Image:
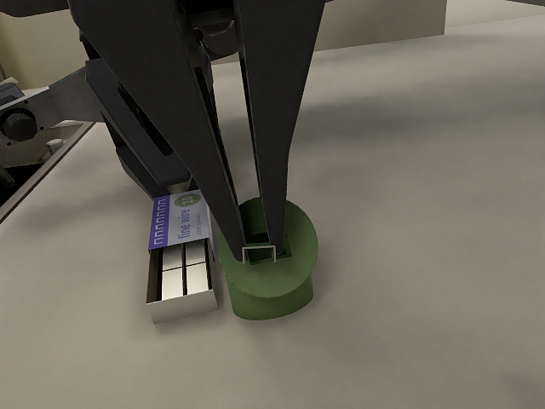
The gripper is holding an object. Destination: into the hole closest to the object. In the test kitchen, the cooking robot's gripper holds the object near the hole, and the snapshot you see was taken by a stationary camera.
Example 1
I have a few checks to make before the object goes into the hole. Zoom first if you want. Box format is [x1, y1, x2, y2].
[190, 170, 320, 300]
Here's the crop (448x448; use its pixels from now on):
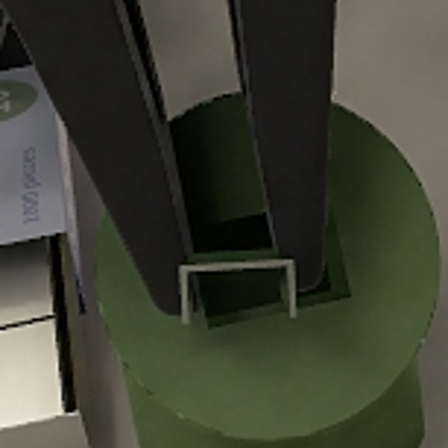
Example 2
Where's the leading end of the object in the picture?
[238, 274]
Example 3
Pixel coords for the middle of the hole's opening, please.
[269, 263]
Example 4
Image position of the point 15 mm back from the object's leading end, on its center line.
[238, 283]
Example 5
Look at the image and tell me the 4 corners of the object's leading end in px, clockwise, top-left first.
[190, 253], [283, 248], [286, 295], [192, 300]
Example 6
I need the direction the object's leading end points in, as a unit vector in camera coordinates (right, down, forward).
[-0.03, 0.06, 1.00]
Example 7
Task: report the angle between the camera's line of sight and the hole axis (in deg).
5.0
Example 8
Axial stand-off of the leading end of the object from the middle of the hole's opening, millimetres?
Can't tell exactly from nearly end-on: roughly 0 to 12 mm. A look from the side would help.
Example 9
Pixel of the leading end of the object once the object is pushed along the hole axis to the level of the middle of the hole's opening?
[237, 273]
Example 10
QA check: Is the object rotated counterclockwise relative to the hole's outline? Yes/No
No
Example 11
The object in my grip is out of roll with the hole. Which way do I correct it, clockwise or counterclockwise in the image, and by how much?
Counterclockwise, by 8.8°.
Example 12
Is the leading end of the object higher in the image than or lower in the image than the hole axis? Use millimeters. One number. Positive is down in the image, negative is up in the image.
1
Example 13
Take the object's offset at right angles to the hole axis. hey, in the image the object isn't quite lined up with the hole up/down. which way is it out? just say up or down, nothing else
down
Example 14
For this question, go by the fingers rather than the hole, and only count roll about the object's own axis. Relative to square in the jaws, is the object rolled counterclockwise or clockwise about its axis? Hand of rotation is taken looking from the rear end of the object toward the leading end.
clockwise
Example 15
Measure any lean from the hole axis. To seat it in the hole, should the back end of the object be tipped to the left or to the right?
right
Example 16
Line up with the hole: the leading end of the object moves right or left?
right
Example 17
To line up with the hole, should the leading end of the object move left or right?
right
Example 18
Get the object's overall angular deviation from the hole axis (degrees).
3.7
